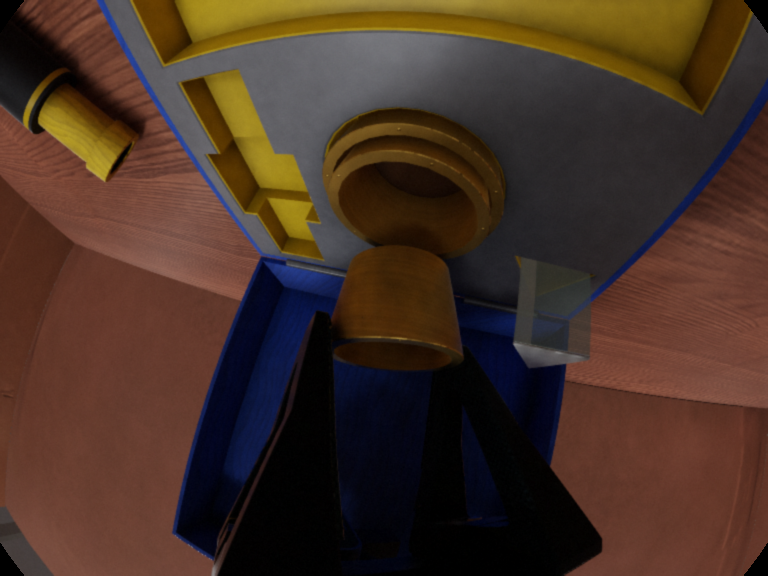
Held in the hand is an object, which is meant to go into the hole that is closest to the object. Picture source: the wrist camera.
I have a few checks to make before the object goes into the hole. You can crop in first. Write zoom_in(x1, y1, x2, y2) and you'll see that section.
zoom_in(250, 110, 560, 420)
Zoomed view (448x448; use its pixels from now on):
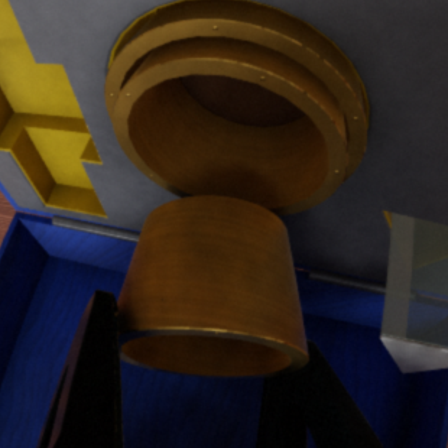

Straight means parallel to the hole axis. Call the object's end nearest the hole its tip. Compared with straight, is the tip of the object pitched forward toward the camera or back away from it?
The tip is pitched back away from the camera.

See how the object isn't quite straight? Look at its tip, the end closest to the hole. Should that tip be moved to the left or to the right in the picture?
Right

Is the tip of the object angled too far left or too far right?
Too far left

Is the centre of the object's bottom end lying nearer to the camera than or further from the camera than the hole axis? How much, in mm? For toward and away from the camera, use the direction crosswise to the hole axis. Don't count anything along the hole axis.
further, 19.8 mm

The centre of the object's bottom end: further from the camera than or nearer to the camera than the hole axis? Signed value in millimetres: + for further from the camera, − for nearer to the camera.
19.8
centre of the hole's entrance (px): (225, 152)
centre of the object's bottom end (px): (215, 234)
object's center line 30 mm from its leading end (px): (205, 358)
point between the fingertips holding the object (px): (203, 332)
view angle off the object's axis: 61°
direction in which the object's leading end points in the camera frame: [0.09, -0.90, 0.43]
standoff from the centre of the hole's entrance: 9.2 mm
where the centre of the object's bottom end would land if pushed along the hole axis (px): (224, 201)
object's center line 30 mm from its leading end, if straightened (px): (181, 355)
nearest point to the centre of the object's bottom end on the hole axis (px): (215, 187)
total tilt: 10°
